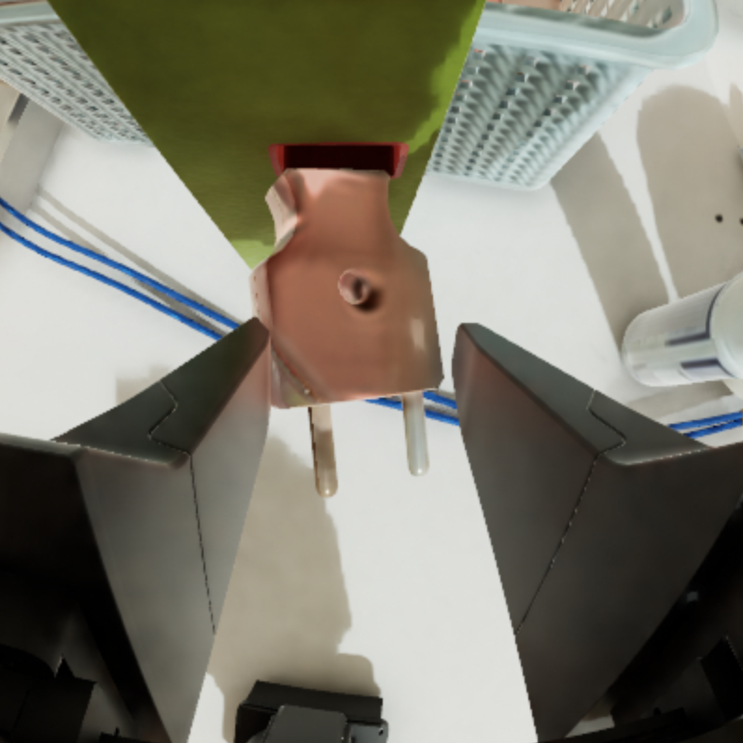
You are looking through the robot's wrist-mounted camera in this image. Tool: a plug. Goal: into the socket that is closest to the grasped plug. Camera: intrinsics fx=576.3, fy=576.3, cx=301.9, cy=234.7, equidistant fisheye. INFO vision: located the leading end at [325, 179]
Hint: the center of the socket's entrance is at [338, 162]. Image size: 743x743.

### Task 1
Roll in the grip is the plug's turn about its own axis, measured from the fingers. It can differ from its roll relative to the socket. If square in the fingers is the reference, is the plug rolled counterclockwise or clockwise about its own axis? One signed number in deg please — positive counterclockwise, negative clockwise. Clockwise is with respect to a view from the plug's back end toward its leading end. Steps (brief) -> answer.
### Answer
Across its leading end, its midline runs from [270, 179] to [376, 180]
Square in the fingers, that would run from [268, 185] to [380, 174]
So it's rolled about 17° clockwise
Final answer: -17

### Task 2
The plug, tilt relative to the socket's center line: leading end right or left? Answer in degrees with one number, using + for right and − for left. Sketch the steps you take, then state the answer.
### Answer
Leading end at [325, 179]
50 mm back along its center line: [356, 441]
If it were straight, that would be at [323, 442]
The difference has a component of 33.2 px right
At about 5.53 px/mm, that's 33.2 / 5.53 = 6.0 mm
Its back end leans asin(6.0 / 50) = 7° that way, so its leading end points left
Final answer: -7

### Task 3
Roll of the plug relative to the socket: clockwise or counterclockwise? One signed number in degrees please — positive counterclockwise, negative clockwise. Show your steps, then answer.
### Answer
Across its leading end, its midline runs from [270, 179] to [376, 180]
Matched to the socket, that would run from [269, 186] to [380, 173]
So it's rolled about 20° clockwise
Final answer: -20

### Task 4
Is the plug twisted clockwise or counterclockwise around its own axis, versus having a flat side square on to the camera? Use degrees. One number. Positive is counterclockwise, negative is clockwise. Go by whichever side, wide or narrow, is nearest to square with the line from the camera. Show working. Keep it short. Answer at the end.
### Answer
Across its leading end, its midline runs from [270, 179] to [376, 180]
Square to the camera, that would run from [269, 187] to [380, 172]
So it's rolled about 21° clockwise
Final answer: -21
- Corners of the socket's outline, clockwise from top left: [273, 145], [402, 144], [394, 177], [282, 178]
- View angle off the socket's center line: 68°
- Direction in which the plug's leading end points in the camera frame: [-0.11, -0.96, 0.26]
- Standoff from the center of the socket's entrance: 3.7 mm
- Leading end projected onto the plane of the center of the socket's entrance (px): [325, 162]
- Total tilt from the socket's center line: 7°
